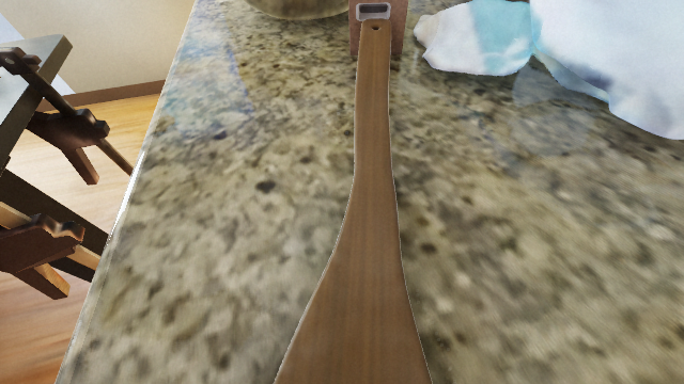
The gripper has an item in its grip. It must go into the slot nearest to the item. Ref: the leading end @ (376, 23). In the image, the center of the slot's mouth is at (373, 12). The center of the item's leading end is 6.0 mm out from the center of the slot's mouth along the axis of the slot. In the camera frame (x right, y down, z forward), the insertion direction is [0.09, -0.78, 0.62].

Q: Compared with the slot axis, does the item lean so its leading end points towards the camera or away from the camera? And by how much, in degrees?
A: 4° towards

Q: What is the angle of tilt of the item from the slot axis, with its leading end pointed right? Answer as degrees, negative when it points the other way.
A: +1

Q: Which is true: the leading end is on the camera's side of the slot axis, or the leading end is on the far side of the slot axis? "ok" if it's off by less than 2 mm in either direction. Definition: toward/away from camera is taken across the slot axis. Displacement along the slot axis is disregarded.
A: far side

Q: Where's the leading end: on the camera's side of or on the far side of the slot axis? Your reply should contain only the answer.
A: far side
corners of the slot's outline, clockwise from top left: (358, 4), (388, 3), (387, 19), (358, 20)
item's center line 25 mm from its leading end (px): (375, 38)
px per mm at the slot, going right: 1.2
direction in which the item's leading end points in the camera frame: [0.09, -0.83, 0.55]
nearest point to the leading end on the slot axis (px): (372, 14)
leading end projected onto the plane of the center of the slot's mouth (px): (376, 21)
